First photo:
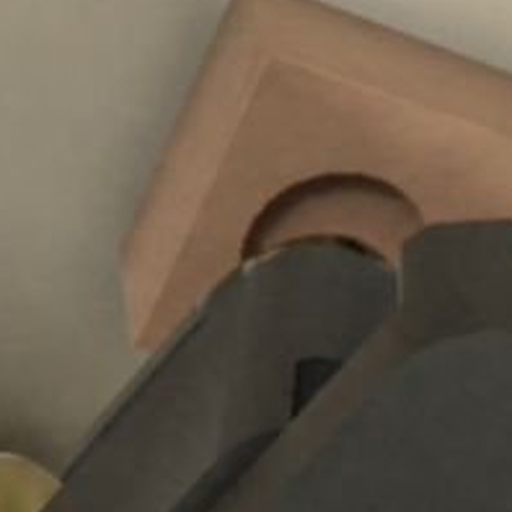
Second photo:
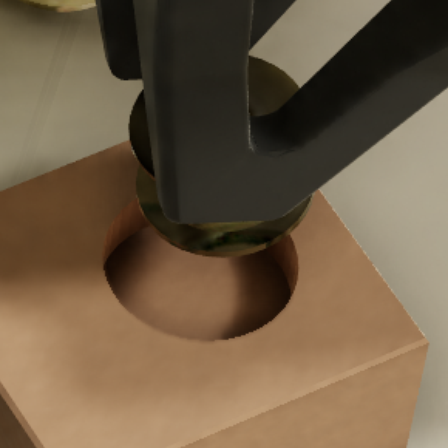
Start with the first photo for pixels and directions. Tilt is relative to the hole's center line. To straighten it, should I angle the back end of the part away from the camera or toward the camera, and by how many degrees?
Toward the camera, 9 degrees

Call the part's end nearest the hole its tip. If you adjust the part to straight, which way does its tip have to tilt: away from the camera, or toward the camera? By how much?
Away from the camera, 9 degrees

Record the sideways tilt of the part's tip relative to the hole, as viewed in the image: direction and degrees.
Left, 4°

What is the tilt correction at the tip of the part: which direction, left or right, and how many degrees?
Right, 4°

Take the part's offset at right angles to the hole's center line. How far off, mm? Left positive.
4.5 mm
